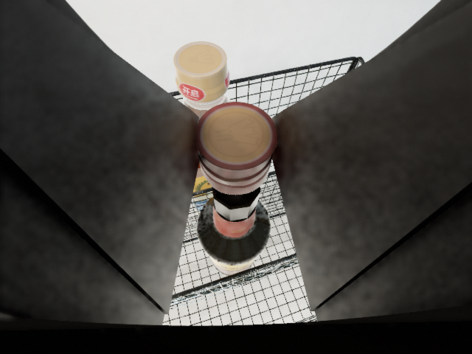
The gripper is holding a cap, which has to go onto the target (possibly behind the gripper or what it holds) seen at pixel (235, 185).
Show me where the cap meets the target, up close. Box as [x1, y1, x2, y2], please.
[160, 100, 310, 250]
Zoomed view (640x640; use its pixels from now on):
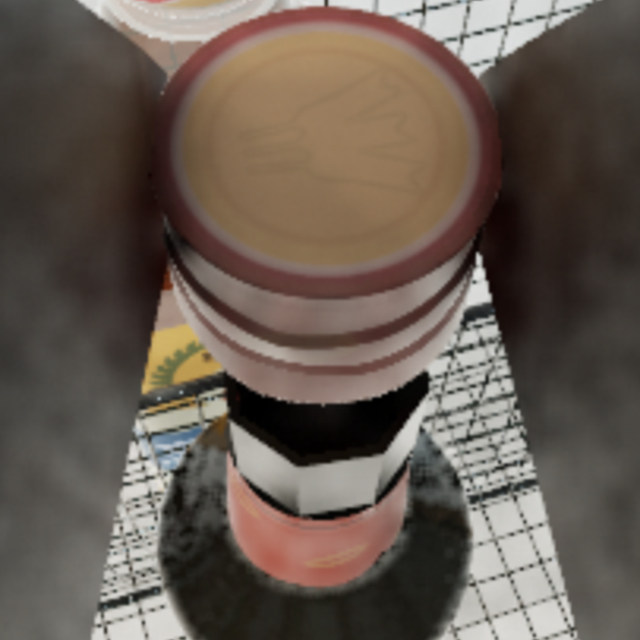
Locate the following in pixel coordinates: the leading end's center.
[322, 275]
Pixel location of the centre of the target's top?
[323, 365]
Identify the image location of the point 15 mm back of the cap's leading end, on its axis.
[323, 199]
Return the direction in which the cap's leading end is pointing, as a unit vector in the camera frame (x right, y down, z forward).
[-0.01, 0.44, 0.90]
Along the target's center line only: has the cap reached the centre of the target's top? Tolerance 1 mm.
No
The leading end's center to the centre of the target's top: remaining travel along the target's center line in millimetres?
18 mm
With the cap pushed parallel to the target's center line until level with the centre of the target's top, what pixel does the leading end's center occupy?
[320, 347]
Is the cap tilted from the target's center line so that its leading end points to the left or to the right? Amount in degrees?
0°
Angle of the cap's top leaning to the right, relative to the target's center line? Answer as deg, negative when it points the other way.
0
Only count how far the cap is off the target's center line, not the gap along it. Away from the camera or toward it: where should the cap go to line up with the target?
Toward it
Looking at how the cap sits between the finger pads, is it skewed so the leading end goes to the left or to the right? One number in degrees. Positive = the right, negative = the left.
+1
